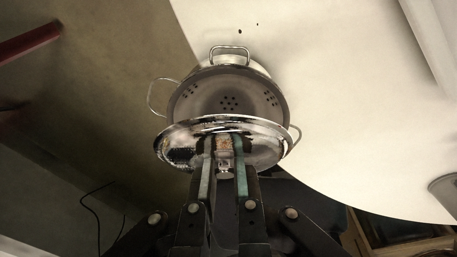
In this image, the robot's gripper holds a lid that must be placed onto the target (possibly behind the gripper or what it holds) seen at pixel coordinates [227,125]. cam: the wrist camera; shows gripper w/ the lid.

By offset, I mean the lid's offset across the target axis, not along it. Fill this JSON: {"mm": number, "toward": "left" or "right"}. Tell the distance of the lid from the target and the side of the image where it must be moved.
{"mm": 2.1, "toward": "right"}
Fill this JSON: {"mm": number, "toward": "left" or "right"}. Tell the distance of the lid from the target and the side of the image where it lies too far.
{"mm": 2.1, "toward": "left"}
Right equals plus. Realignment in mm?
2.1 mm
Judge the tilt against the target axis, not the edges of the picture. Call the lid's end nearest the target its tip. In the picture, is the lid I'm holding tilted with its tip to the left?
Yes
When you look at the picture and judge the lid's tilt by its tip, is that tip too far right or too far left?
The tip is too far left.
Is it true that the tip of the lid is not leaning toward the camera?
No
